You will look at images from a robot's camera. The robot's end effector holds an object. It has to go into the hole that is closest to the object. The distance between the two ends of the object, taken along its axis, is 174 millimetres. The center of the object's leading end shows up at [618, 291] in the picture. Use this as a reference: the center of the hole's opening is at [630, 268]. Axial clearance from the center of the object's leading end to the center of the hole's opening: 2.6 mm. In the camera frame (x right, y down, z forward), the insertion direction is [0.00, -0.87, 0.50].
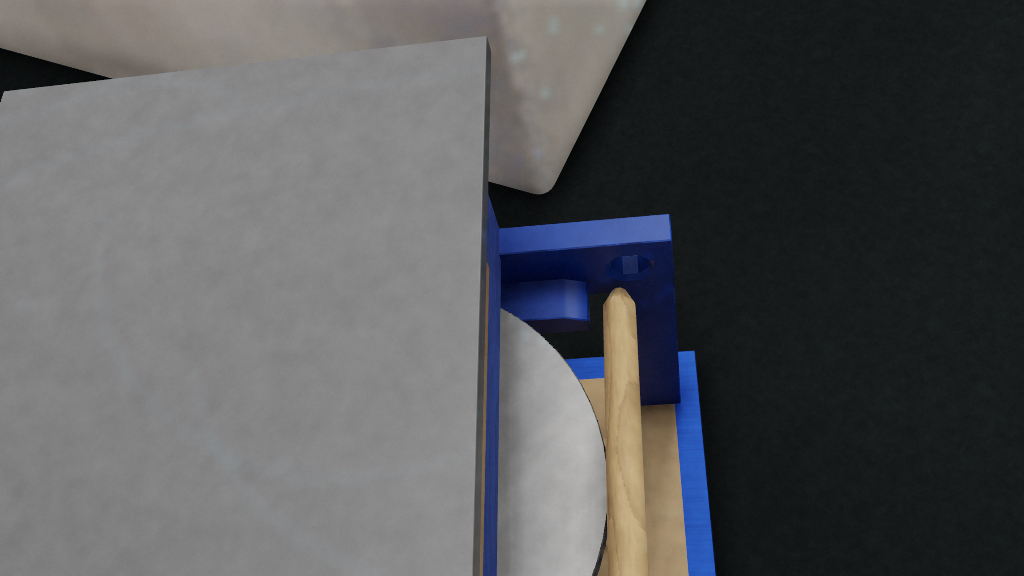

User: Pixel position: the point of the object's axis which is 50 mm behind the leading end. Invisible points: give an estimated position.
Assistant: [624, 454]
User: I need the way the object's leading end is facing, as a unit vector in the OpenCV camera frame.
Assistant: [0.05, -0.72, 0.69]
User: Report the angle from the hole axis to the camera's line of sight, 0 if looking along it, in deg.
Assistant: 59 degrees
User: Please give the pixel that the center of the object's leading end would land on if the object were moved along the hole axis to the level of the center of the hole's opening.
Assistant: [618, 282]
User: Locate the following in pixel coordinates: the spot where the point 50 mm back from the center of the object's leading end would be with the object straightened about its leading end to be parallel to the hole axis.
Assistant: [629, 480]
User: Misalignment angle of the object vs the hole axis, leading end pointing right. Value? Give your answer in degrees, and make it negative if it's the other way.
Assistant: 1
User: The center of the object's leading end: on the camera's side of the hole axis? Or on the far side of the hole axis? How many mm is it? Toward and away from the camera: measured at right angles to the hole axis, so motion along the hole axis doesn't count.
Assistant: Far side, 6.9 mm
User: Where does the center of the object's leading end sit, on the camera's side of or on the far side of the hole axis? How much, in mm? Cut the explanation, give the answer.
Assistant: Far side, 6.9 mm
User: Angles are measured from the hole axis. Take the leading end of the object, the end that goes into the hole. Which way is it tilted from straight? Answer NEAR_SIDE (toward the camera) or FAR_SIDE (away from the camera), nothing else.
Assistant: FAR_SIDE
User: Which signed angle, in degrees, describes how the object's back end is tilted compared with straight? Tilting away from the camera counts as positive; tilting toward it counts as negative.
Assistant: -14°
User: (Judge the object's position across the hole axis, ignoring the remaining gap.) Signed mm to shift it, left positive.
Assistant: -3.1 mm
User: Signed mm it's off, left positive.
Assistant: 3.1 mm
